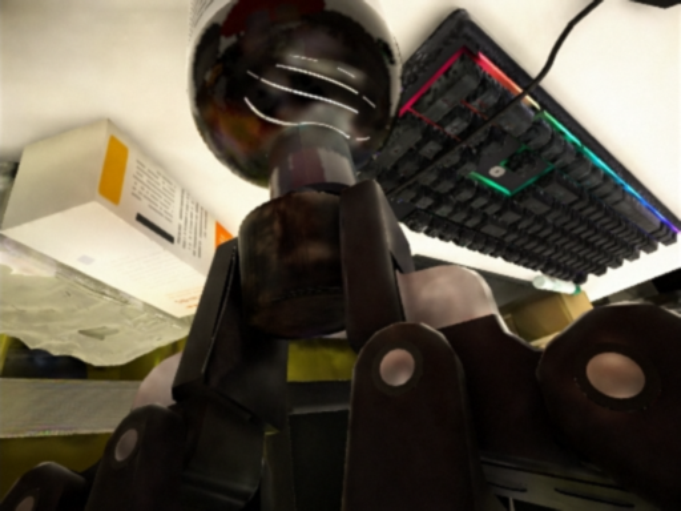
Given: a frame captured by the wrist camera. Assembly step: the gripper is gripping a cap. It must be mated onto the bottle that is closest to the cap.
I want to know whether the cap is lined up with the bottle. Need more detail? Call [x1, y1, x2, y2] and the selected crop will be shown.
[130, 70, 400, 340]
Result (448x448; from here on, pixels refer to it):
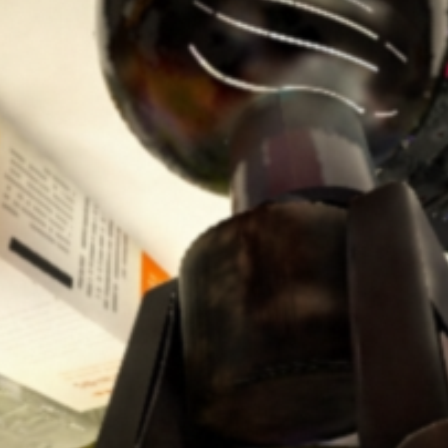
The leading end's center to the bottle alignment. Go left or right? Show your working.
Leading end at x=284, y=267, bottle at x=312, y=238
Gap along the axis ≈ 5.9 mm
Pushed straight on, it lands at x=278, y=231
Its miss has a component of 32.4 px left
Scale that way ≈ 7.28 px/mm
Offset = 32.4 / 7.28 = 4.5 mm
Answer: right
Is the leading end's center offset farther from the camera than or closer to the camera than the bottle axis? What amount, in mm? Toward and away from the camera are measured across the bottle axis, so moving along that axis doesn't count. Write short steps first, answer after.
Leading end at x=284, y=267, bottle at x=312, y=238
Gap along the axis ≈ 5.9 mm
Pushed straight on, it lands at x=278, y=231
Its miss has a component of 12.2 px closer to the camera
Scale that way ≈ 4.25 px/mm
Offset = 12.2 / 4.25 = 2.9 mm
Answer: closer, 2.9 mm
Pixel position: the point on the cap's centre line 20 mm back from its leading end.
x=305, y=410
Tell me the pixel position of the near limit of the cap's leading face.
x=270, y=201
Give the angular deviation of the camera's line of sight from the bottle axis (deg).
55°
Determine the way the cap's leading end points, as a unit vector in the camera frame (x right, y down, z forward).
[-0.17, -0.86, 0.48]
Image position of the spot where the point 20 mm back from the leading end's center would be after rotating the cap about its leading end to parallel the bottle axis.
x=304, y=411
